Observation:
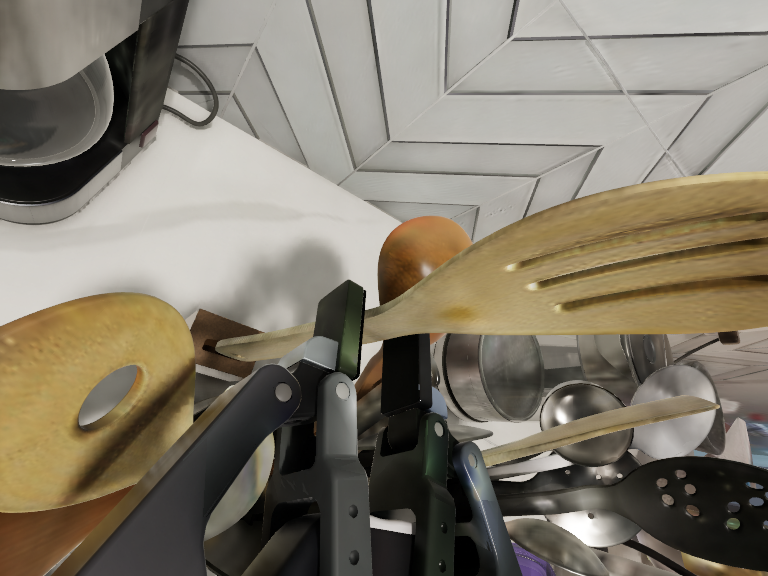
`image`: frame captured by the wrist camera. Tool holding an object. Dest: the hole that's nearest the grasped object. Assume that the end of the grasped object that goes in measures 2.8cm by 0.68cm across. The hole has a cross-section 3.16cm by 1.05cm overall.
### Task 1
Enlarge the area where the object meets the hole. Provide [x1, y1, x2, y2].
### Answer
[170, 270, 320, 420]
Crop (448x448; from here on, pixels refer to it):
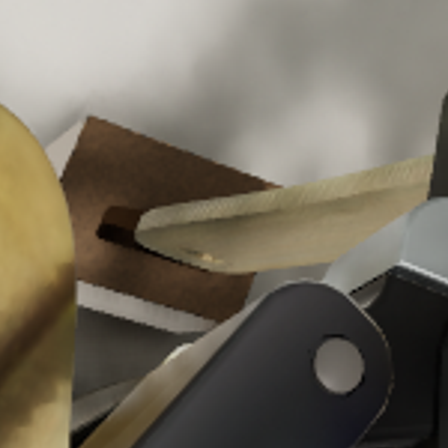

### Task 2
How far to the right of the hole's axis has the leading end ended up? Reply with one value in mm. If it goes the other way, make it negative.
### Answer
-2

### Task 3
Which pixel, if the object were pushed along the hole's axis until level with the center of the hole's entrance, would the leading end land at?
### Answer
(150, 253)

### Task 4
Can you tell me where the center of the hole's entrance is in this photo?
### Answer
(162, 237)

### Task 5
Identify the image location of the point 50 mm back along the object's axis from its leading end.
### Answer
(254, 229)

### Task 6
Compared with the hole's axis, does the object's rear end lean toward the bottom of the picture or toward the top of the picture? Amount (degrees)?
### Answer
Down, 0.4°

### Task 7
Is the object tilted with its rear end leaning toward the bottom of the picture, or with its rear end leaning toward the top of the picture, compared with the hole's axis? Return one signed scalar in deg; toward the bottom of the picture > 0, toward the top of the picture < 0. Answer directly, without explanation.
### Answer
0.4

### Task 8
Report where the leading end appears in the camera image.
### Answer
(173, 246)

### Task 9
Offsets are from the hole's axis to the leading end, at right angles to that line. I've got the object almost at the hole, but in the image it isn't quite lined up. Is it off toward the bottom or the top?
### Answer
bottom

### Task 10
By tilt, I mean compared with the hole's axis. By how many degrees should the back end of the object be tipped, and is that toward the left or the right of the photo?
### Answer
3.7°, toward the left.
